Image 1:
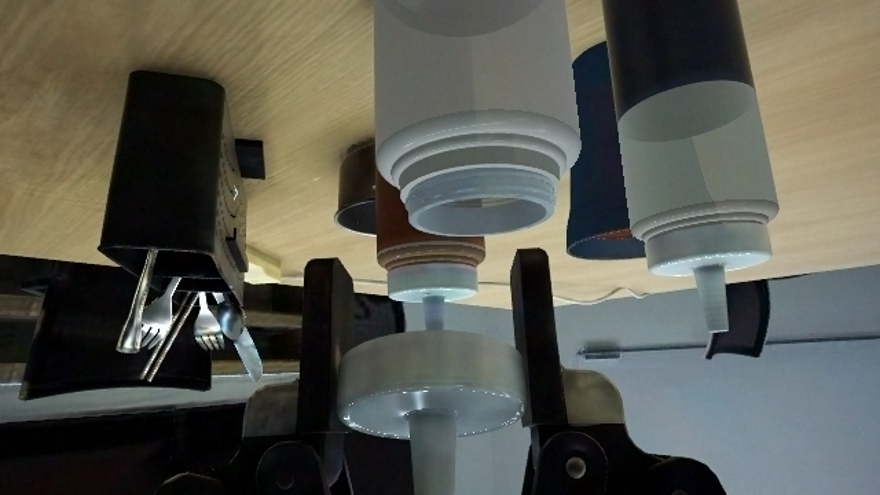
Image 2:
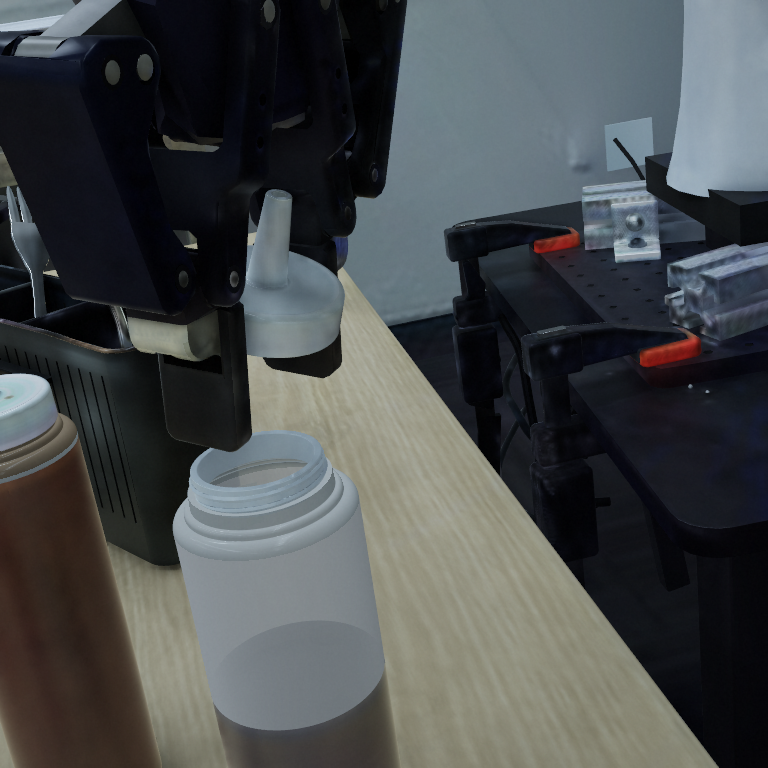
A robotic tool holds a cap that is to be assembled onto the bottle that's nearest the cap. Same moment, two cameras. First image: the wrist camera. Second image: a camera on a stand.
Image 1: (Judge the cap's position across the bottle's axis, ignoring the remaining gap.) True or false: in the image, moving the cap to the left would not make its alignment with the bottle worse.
False
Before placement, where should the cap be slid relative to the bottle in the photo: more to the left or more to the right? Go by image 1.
It should be slid more to the right.
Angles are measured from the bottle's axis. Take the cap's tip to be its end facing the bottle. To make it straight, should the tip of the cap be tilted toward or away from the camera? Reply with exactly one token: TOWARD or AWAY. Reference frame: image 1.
TOWARD
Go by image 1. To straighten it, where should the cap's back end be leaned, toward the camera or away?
It should be leaned away from the camera.
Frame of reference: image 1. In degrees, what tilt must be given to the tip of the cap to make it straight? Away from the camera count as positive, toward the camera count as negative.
-20°
